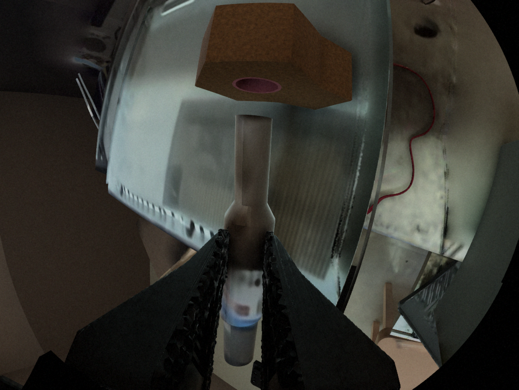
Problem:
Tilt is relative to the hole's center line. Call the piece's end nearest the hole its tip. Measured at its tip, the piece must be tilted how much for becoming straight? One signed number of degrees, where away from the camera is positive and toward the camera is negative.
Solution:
+5°

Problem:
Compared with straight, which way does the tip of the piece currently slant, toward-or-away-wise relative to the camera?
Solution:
Toward the camera

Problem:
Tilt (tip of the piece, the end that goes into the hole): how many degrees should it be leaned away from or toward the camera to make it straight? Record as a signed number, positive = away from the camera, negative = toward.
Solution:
5°
